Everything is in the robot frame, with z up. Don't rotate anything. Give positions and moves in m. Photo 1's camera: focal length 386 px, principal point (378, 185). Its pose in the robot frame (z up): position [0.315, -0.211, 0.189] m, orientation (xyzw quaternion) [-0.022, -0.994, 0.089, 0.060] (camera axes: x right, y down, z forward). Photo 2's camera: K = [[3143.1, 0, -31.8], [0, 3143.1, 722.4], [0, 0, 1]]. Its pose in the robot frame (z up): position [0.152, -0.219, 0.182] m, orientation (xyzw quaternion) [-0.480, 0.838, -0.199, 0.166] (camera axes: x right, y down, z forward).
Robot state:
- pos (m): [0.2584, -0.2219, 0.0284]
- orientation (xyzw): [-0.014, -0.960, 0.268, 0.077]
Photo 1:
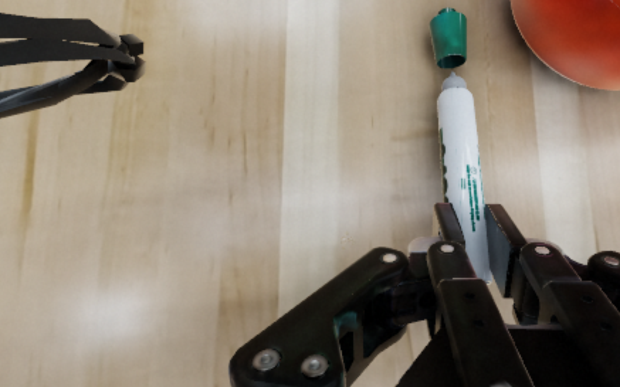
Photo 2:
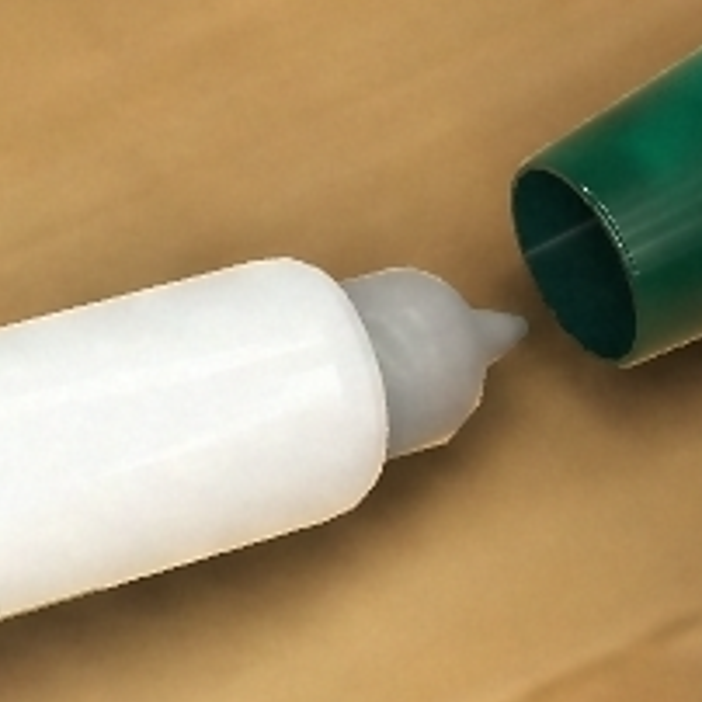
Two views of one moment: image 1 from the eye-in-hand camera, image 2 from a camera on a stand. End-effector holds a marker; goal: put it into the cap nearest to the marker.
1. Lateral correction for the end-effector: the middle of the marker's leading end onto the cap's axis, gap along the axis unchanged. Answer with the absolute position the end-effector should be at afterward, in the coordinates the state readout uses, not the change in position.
[0.2594, -0.2219, 0.0306]

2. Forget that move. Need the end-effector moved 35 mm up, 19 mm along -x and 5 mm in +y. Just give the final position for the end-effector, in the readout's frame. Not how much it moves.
[0.2394, -0.2169, 0.0634]

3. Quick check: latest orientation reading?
[-0.014, -0.960, 0.268, 0.077]
